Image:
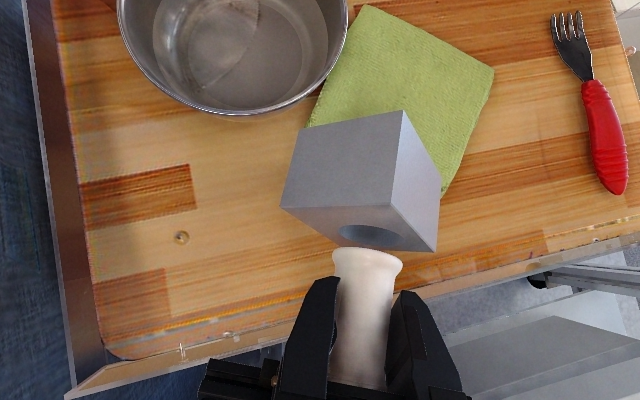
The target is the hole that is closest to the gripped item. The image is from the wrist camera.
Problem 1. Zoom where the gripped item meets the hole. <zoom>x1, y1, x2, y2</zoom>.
<zoom>250, 100, 550, 400</zoom>
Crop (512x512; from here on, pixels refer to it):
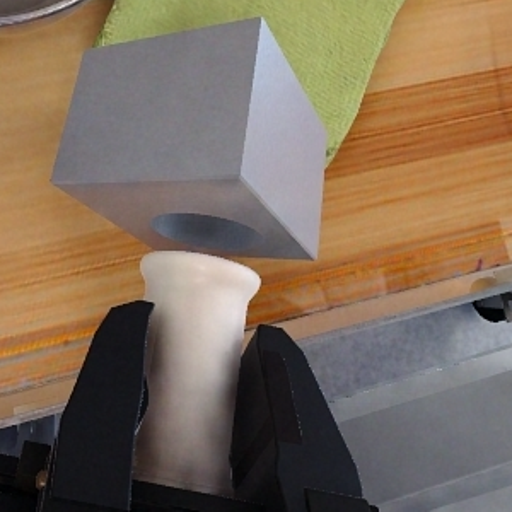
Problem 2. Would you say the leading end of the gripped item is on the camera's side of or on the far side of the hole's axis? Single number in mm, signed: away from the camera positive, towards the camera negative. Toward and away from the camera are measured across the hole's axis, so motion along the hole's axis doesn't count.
-8
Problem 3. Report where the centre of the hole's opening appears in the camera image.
[205, 233]
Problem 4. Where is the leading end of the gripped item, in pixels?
[200, 267]
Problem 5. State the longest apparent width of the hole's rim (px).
115 px
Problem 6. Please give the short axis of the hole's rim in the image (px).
33 px
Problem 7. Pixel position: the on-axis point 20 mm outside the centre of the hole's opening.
[194, 305]
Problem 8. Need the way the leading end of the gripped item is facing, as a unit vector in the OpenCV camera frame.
[0.20, -0.91, 0.36]
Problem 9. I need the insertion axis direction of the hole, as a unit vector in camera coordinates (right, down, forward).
[0.20, -0.91, 0.36]
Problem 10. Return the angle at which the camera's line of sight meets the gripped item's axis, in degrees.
77°
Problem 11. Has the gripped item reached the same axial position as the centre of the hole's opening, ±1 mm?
no
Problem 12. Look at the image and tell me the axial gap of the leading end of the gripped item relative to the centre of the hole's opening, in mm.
12 mm
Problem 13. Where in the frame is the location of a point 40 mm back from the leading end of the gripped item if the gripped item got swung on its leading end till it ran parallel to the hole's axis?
[174, 436]
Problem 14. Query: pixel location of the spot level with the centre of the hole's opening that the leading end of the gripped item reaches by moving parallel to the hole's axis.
[206, 224]
